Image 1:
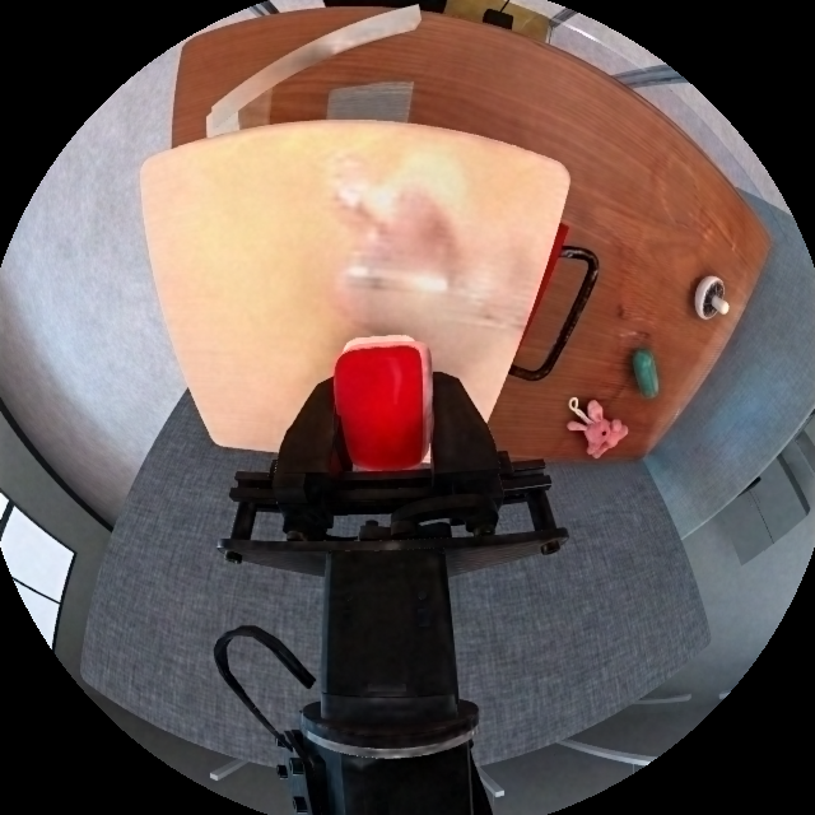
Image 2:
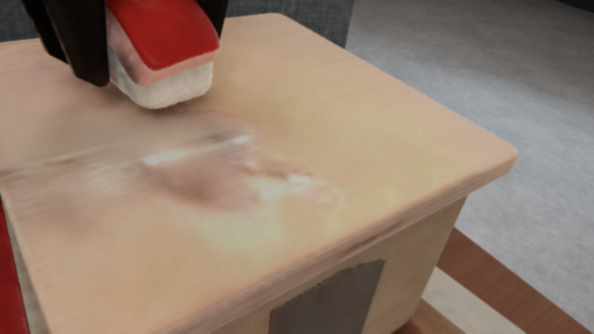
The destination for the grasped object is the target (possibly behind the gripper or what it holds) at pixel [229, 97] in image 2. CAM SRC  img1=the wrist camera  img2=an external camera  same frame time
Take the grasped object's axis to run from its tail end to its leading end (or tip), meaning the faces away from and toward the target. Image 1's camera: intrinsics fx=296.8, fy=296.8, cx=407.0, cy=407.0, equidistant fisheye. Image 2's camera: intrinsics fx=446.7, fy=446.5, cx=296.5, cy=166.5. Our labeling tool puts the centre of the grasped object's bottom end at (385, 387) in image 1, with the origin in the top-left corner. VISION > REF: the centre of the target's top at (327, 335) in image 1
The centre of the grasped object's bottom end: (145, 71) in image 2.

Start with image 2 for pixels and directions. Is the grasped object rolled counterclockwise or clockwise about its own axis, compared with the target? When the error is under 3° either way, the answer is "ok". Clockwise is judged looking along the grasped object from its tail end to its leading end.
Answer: Counterclockwise

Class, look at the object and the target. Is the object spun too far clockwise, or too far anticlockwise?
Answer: anticlockwise

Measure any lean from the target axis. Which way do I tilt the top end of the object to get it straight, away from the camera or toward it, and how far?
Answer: Away from the camera, 4 degrees

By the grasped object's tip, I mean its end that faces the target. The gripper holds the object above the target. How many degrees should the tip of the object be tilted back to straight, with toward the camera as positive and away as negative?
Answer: +4°

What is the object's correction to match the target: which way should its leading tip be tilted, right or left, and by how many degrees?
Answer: Right, 3 degrees

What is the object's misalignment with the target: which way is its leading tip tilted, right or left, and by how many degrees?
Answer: Left, 3 degrees

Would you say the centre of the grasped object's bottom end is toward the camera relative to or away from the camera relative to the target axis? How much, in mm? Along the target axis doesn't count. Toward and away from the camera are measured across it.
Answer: Away, 7.1 mm

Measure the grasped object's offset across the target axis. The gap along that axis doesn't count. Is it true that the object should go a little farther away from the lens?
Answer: No
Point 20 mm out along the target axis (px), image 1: (317, 365)
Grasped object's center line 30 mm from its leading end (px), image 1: (383, 440)
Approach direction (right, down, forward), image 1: [-0.04, -0.69, 0.72]
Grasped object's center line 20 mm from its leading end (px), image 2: (143, 17)
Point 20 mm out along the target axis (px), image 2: (231, 45)
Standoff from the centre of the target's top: 6.3 mm
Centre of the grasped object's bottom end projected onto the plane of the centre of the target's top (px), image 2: (146, 87)
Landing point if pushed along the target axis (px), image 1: (385, 378)

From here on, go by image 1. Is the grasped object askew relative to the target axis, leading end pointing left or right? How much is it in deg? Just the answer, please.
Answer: Right, 1°
